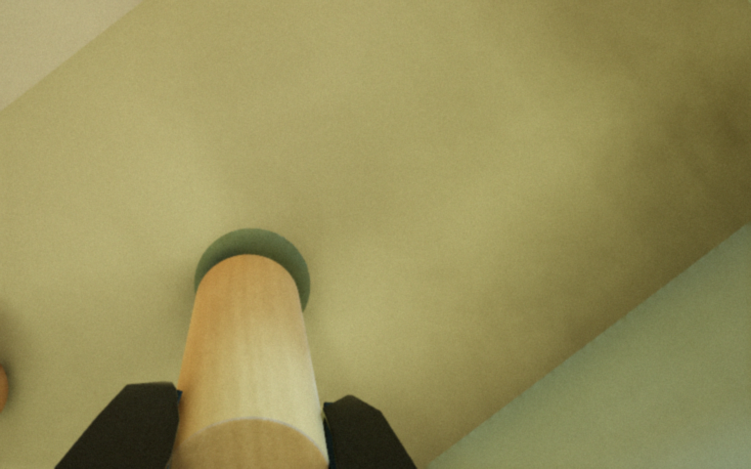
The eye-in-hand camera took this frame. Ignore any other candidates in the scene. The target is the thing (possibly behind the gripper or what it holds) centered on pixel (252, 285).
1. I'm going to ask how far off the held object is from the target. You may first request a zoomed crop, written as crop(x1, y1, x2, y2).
crop(30, 69, 430, 469)
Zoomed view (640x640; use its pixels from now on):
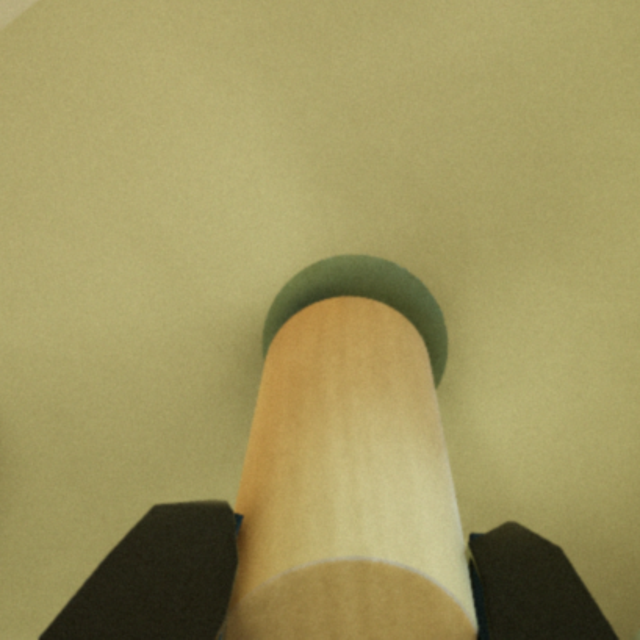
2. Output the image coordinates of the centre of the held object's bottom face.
[348, 373]
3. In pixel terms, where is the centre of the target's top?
[355, 346]
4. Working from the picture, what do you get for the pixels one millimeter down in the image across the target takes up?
5.3
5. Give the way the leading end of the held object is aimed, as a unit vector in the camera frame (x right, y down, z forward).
[-0.17, -0.27, 0.95]
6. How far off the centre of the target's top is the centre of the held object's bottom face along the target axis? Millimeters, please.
Hard to tell when looking along the axis: probably 2 to 24 mm. A side view would settle it.
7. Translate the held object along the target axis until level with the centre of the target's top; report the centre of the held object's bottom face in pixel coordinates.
[352, 365]
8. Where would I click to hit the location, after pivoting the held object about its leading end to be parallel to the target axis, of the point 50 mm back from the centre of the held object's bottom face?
[306, 459]
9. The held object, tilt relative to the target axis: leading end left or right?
Left
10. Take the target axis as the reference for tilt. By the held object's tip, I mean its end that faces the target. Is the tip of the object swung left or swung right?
It's swung left.
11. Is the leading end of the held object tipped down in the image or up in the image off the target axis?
Up
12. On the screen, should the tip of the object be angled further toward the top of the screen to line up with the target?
No
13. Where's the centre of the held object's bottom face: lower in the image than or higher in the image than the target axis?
Lower
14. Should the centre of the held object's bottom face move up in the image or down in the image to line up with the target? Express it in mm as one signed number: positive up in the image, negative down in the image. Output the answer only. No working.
3.6
